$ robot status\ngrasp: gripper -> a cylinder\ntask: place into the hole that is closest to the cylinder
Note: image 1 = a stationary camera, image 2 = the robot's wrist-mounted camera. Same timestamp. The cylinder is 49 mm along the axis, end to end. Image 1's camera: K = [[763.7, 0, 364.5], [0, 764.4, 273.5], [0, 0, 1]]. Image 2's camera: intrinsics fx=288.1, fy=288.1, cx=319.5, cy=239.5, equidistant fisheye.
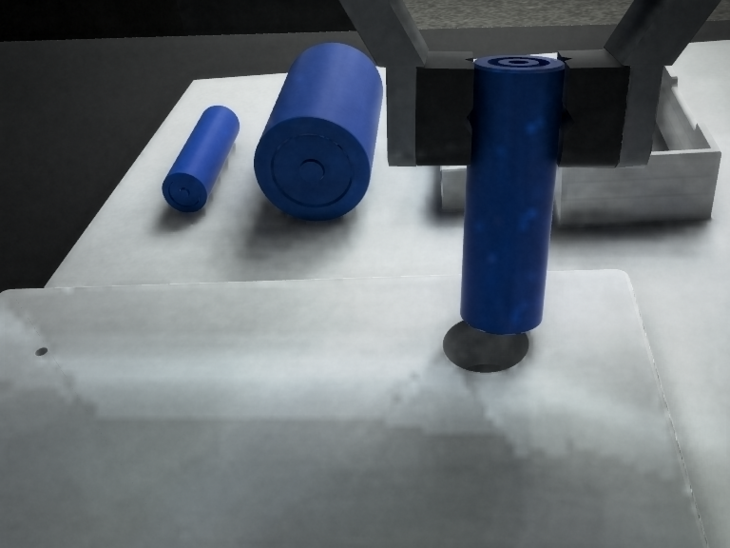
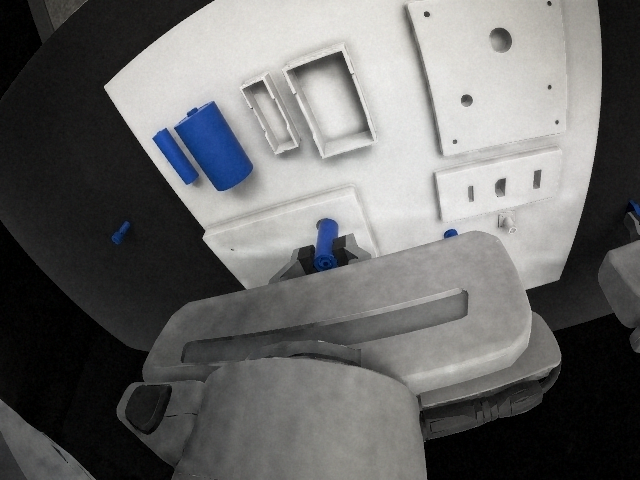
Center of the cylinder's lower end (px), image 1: (500, 316)
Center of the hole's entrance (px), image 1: (485, 342)
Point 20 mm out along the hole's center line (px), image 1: (482, 261)
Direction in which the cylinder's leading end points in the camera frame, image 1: [0.01, 0.91, 0.42]
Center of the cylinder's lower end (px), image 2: (328, 227)
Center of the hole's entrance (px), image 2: (326, 226)
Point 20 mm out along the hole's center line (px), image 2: (324, 243)
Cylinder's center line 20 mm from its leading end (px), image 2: (327, 240)
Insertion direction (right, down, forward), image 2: [0.07, -0.70, 0.71]
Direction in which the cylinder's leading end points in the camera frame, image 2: [0.07, -0.53, 0.85]
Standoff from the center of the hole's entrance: 4.9 mm
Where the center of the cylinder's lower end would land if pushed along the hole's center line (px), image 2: (328, 223)
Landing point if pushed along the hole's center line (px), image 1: (501, 334)
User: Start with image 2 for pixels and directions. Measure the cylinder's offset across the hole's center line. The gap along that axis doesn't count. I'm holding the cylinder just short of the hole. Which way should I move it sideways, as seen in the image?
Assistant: Left.
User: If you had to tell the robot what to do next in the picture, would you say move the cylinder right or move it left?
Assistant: I'd say move it left.
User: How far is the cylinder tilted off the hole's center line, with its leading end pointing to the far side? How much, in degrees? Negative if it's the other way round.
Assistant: +12
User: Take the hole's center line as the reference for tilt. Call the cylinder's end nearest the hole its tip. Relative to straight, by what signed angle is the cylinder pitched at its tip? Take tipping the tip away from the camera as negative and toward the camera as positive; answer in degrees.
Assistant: -12°
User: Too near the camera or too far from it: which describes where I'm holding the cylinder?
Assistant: Too near the camera.
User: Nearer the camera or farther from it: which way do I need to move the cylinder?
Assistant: Farther from it.
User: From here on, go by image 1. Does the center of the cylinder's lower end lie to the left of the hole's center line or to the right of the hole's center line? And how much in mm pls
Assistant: 3.1 mm right
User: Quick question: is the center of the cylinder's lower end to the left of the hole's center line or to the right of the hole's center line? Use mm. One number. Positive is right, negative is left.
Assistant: +3.1
